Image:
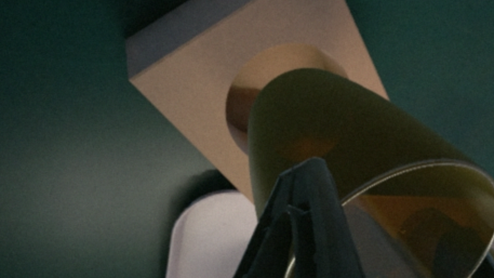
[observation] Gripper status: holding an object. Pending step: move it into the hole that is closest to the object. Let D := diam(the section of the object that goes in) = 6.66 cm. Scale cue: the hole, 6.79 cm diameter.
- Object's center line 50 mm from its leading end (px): [342, 176]
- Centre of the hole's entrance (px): [294, 109]
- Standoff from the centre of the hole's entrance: 18.2 mm
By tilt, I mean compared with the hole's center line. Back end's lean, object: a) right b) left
b
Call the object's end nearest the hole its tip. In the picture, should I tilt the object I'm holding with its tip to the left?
Yes
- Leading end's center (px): [303, 119]
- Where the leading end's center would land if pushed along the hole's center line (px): [291, 104]
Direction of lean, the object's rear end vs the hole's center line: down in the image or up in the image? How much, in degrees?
Down, 3°
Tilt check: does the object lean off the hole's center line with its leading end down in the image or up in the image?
Up
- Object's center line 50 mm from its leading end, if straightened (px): [347, 170]
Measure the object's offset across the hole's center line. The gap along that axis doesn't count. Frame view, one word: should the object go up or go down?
down
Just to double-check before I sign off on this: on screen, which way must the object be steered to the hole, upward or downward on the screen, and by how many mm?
Downward, 3.1 mm
